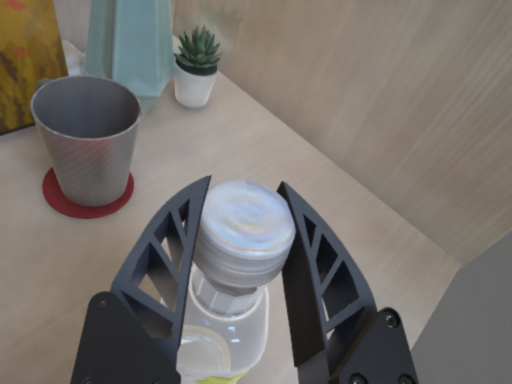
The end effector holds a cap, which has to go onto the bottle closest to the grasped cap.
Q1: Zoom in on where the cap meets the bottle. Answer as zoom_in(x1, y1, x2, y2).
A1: zoom_in(120, 180, 310, 370)
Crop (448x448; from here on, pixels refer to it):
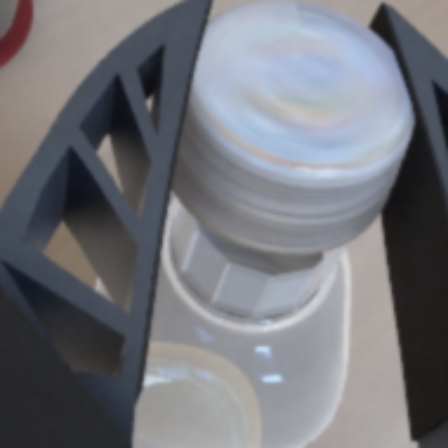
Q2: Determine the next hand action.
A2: Swing the cap's rear end 2.3 deg right and 5.4 deg to the near side, pivoting on its lower end. Move the cap 2.3 mm right and 6.7 mm to the far side. Then push it straight on.
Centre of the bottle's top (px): (270, 199)
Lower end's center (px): (276, 155)
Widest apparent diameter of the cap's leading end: 235 px
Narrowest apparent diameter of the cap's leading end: 181 px
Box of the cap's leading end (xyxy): [159, 69, 388, 258]
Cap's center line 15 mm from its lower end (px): (296, 98)
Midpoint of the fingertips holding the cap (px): (289, 16)
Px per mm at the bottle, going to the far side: 4.3
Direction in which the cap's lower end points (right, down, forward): [-0.25, 0.71, 0.65]
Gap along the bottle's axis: 24.4 mm
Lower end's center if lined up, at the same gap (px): (300, 132)
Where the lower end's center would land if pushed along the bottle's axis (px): (248, 222)
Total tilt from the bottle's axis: 5.9 deg
